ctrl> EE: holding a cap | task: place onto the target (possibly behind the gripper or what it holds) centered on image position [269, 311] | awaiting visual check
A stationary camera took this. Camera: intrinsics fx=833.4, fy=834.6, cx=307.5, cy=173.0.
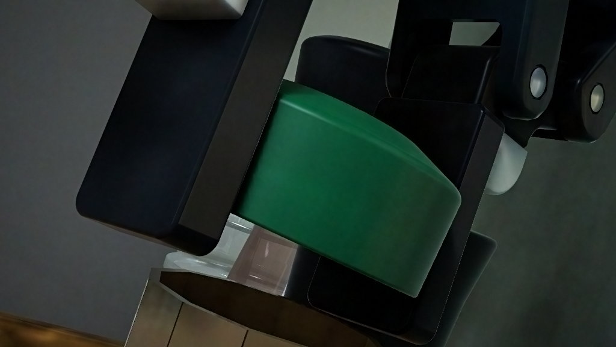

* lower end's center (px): (281, 236)
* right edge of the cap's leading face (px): (414, 298)
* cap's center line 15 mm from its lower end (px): (326, 139)
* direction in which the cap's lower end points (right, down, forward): [-0.42, 0.90, -0.08]
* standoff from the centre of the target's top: 10.2 mm
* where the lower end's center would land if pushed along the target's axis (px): (257, 305)
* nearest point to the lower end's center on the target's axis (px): (293, 241)
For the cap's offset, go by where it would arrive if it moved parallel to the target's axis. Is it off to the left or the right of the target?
left
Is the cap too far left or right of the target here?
left
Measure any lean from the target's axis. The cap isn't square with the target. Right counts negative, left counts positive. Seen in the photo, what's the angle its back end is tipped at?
-6°
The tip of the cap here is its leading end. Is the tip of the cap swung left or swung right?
It's swung left.
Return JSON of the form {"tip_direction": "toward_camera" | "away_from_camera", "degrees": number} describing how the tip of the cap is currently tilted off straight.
{"tip_direction": "toward_camera", "degrees": 4}
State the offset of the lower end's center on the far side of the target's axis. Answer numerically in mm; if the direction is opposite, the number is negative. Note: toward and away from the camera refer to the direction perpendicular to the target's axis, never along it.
0.9
